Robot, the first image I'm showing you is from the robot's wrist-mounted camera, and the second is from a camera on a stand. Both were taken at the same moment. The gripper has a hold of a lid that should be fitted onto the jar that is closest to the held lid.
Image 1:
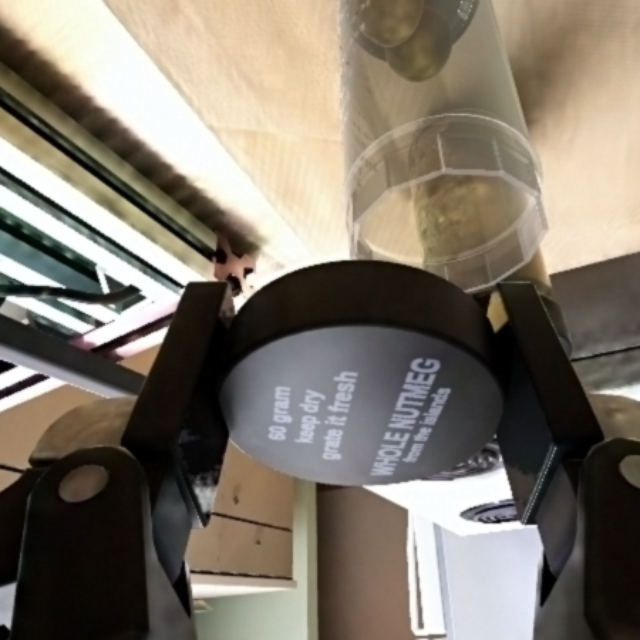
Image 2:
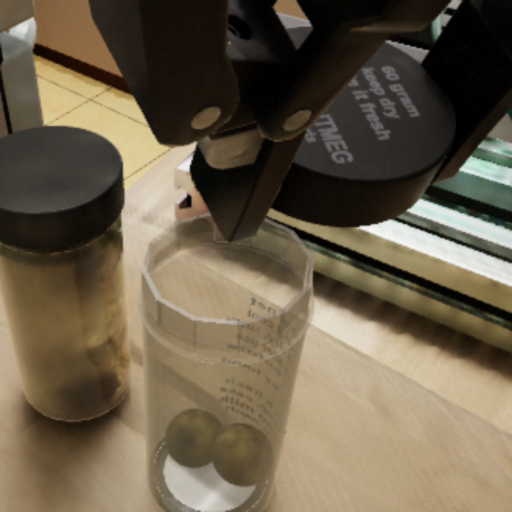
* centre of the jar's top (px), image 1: (447, 243)
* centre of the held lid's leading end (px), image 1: (362, 362)
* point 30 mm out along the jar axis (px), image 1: (467, 363)
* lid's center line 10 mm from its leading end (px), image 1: (362, 406)
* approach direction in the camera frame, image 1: [-0.06, -0.89, 0.46]
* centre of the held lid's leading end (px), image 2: (321, 144)
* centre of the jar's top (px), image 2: (226, 264)
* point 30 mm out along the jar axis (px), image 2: (233, 163)
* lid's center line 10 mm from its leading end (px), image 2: (335, 109)
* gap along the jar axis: 30.6 mm
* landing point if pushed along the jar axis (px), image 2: (304, 248)
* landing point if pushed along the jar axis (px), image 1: (355, 236)
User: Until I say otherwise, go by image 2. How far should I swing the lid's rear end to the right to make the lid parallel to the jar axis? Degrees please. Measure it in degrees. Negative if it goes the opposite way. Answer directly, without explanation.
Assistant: -10
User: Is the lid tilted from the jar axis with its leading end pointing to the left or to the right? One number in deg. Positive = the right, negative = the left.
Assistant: -10
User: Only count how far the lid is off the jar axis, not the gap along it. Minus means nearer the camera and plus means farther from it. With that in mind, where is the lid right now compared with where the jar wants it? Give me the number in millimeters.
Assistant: +8.9 mm
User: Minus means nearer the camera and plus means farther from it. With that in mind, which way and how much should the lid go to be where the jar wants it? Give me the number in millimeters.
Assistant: -8.9 mm
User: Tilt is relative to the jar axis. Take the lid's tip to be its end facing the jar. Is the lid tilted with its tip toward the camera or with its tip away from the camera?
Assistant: It's tilted 9° with its tip away from the camera.
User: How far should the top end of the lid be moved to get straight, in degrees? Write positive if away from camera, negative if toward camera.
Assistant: +9°
